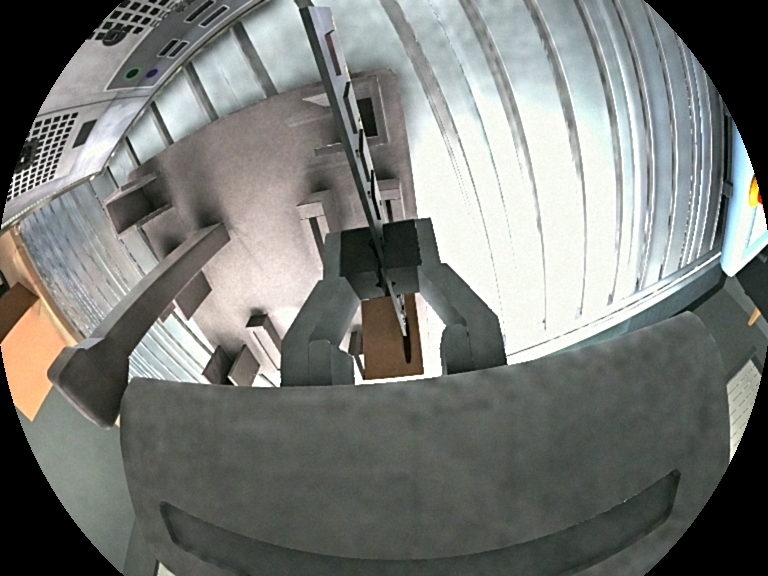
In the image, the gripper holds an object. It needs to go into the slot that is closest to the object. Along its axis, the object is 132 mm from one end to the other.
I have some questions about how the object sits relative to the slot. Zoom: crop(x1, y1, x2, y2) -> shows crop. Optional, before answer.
crop(220, 80, 570, 430)
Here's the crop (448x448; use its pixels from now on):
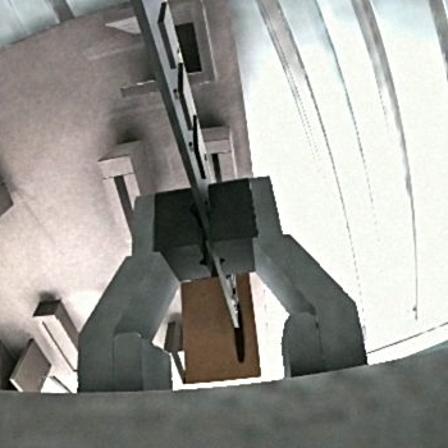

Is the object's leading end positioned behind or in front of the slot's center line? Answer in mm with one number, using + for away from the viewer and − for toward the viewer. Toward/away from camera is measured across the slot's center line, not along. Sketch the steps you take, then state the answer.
Leading end at (233, 293), slot at (237, 326)
Gap along the axis ≈ 7.1 mm
Pushed straight in, it lands at (235, 299)
Its miss has a component of 26.7 px away from the viewer
Scale that way ≈ 2.21 px/mm
Offset = 26.7 / 2.21 = 12.1 mm
Answer: 12.1

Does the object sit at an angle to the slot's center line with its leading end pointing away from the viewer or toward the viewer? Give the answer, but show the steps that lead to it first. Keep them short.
If it were straight, the object would be seen about 21° from end-on
It's seen about 26° from end-on
Its back end leans 26 - 21 = 5° away from the viewer, so its leading end points toward the viewer
Answer: toward
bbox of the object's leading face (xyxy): [228, 262, 238, 327]
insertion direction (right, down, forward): [0.16, 0.42, 0.89]
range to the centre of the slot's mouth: 14.6 cm
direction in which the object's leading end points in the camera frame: [0.18, 0.49, 0.85]
